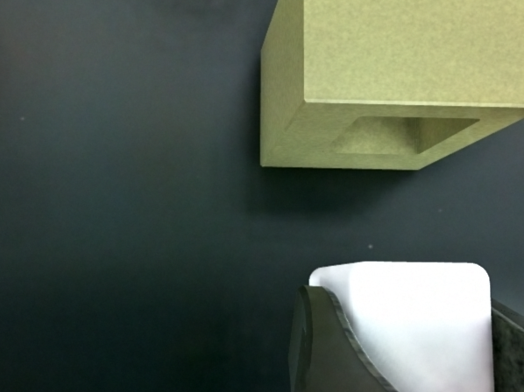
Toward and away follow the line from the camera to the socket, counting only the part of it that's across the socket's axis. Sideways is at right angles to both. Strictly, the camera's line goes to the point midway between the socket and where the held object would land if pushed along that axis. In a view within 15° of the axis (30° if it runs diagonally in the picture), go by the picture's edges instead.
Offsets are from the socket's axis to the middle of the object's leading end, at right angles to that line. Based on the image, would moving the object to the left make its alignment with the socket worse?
Yes
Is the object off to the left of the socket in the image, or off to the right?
It's off to the left.
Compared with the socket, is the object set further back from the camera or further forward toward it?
Further forward
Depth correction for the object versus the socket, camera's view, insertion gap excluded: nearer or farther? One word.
farther
